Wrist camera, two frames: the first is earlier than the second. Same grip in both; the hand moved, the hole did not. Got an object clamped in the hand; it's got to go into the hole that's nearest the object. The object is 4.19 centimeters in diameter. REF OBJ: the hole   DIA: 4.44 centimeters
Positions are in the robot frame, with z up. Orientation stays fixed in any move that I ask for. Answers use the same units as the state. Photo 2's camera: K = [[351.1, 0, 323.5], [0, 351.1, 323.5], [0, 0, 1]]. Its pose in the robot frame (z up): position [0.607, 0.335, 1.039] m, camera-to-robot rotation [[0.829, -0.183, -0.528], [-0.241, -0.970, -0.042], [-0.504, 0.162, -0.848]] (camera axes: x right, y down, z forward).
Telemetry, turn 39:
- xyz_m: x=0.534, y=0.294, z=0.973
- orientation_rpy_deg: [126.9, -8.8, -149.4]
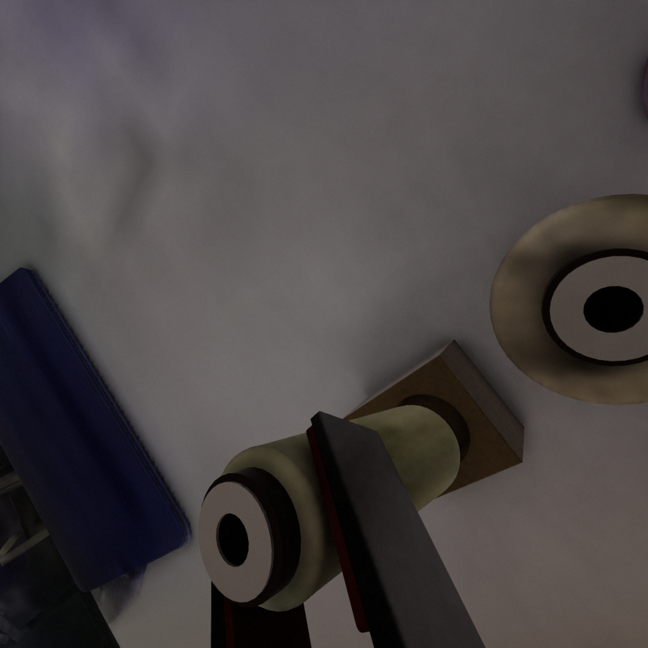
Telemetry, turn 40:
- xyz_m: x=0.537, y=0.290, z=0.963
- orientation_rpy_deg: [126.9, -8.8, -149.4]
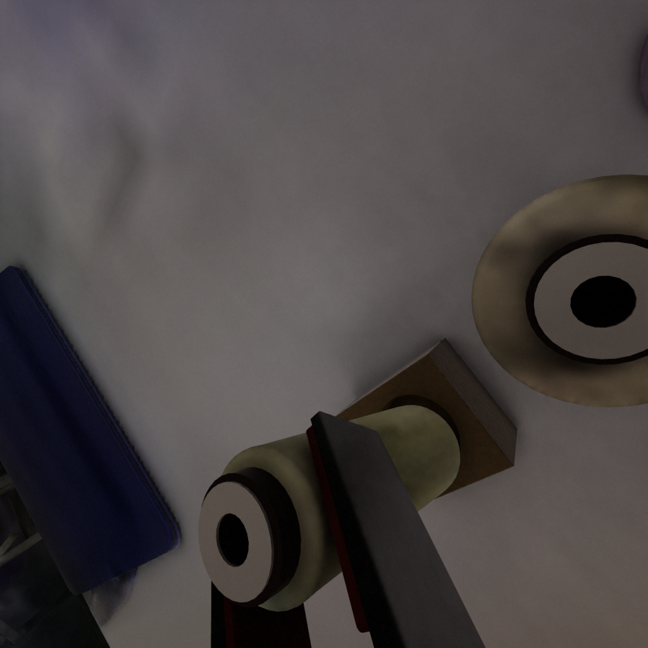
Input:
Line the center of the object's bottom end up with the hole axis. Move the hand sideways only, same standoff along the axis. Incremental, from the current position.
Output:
x=-0.006, y=0.001, z=0.000
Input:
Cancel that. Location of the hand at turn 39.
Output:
x=0.534, y=0.294, z=0.973
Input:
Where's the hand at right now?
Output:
x=0.537, y=0.290, z=0.963
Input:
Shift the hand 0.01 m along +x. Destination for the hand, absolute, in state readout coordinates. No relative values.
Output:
x=0.547, y=0.290, z=0.963
